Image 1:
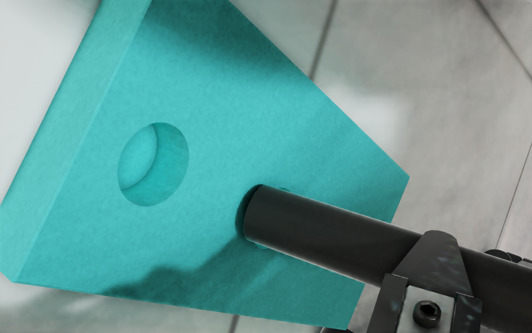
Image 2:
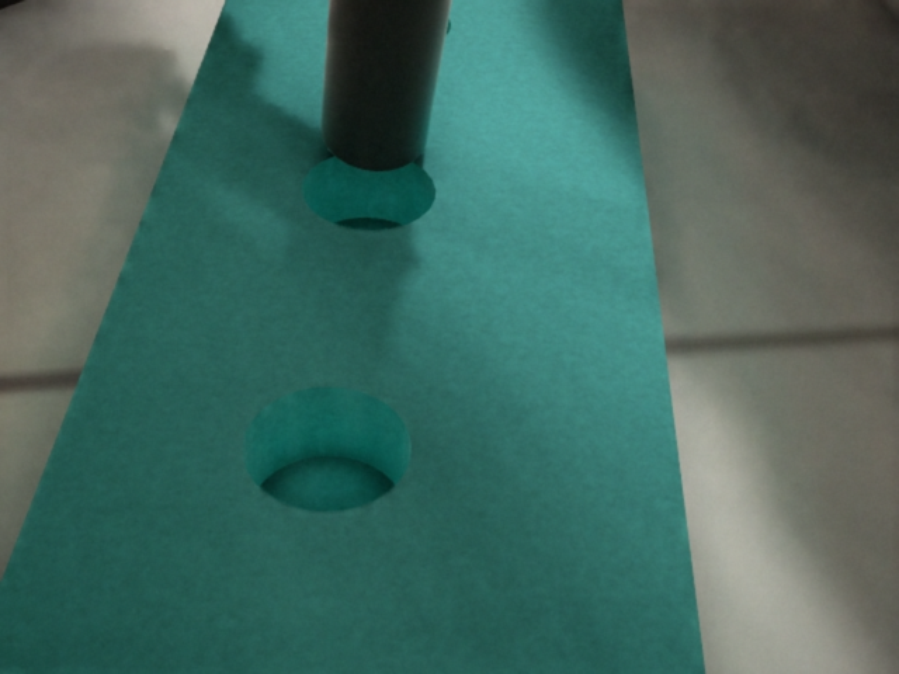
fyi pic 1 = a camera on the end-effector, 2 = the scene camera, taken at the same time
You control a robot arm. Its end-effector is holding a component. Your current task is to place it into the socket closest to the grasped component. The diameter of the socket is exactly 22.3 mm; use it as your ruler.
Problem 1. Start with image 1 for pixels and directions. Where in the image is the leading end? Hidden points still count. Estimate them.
[258, 212]

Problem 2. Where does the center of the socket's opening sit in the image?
[274, 218]

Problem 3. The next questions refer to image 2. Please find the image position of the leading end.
[374, 131]

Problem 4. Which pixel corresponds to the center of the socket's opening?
[369, 189]

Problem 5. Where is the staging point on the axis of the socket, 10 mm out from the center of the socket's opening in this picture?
[370, 139]

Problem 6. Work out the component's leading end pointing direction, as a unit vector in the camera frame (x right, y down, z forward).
[-0.14, 0.55, 0.83]

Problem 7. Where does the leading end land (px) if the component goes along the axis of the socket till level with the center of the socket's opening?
[373, 144]

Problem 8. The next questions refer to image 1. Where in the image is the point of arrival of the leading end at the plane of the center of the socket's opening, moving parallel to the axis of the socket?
[251, 209]

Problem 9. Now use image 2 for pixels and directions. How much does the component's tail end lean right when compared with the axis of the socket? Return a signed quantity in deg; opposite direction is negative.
4

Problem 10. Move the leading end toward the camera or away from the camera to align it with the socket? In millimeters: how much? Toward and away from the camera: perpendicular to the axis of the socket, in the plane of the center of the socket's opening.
Toward, 13.5 mm

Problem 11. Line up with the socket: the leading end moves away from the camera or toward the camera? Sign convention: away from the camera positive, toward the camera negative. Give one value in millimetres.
-13.5

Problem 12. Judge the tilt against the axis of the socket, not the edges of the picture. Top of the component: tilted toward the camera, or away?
Toward

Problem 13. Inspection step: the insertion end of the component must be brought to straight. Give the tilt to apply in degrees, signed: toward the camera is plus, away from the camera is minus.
14°

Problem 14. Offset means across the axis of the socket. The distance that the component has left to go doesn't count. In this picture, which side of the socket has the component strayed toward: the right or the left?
It has strayed toward the right.

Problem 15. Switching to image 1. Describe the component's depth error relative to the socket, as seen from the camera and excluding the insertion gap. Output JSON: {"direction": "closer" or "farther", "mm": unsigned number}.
{"direction": "closer", "mm": 13.6}

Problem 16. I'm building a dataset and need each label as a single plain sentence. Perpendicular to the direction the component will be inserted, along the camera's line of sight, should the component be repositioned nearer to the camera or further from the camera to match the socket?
It should be repositioned further from the camera.
